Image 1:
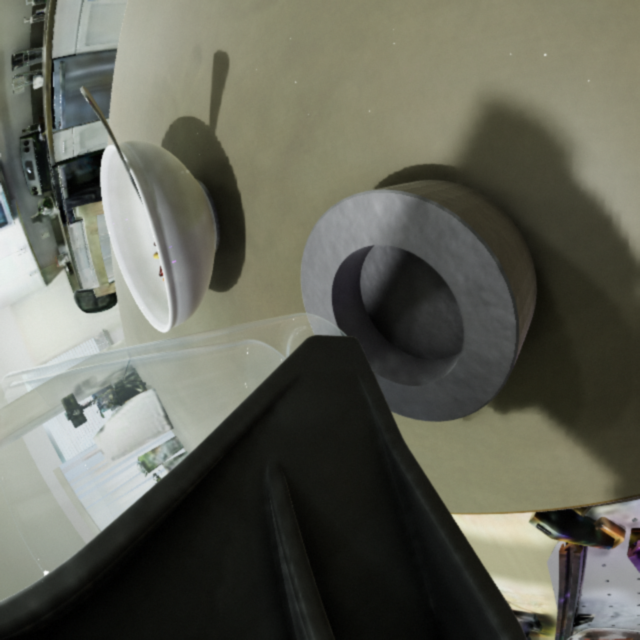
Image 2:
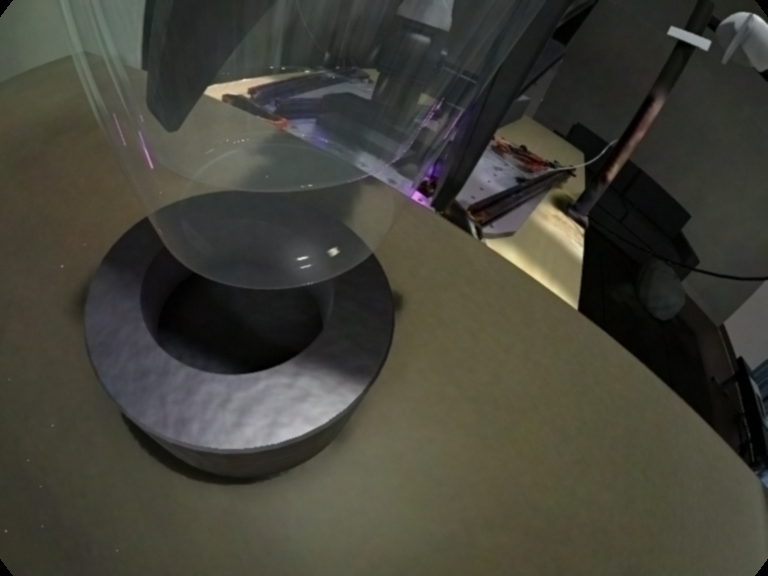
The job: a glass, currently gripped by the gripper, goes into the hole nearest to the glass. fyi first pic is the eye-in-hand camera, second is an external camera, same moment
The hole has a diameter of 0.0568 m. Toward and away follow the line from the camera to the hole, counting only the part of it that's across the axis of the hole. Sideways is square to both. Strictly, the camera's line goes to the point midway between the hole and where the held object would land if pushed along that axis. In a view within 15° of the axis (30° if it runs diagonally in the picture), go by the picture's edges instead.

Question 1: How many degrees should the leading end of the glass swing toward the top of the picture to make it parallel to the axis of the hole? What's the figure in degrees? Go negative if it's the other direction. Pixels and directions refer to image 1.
7
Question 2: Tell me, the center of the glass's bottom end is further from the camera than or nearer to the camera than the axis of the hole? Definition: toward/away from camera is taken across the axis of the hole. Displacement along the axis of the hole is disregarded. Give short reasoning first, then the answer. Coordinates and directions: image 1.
Image 1: leading end at (325, 384), hole at (390, 320)
Image 2: leading end at (275, 193), hole at (235, 281)
Let g be the gap along the axis, d the offset away from image 1's camera, and s the offset downward in image 1
s ≈ 2.8 mm
In image 1 it looks 28.9 mm out along the axis: 0.67 g + 0.74 d - 0.01 s = 28.9
In image 2 it looks 17.6 mm out along the axis: 0.66 g - 0.54 d + 0.52 s = 17.6
Solving: g = 32.4 mm, d = 9.7 mm
Final answer: further
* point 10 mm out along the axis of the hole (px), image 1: (375, 333)
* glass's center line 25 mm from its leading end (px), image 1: (262, 420)
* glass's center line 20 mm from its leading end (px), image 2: (279, 104)
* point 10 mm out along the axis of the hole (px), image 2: (234, 256)
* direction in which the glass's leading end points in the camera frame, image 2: [-0.24, 0.57, 0.79]
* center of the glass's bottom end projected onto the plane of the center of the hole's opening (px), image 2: (267, 293)
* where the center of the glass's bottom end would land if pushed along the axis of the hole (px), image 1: (381, 338)
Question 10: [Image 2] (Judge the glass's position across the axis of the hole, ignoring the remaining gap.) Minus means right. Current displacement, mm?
-9.1 mm
